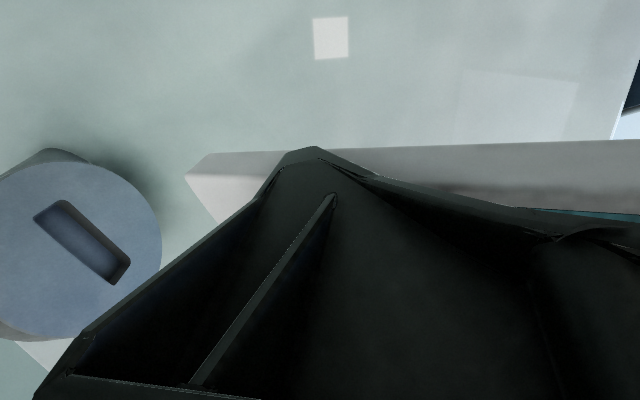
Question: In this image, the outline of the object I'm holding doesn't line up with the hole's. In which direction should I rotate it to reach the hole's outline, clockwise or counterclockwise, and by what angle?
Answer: Clockwise, 5°.
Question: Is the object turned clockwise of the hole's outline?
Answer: No.
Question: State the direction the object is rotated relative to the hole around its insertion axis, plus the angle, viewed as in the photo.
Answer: counterclockwise, 5°
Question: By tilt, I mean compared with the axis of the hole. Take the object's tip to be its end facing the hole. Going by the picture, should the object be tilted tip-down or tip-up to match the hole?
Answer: tip-down
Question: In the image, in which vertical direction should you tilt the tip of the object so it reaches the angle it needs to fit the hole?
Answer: Down
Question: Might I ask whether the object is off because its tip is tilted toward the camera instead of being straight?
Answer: No
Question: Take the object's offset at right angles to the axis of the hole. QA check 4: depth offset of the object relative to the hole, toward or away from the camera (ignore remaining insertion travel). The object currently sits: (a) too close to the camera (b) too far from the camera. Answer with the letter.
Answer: b
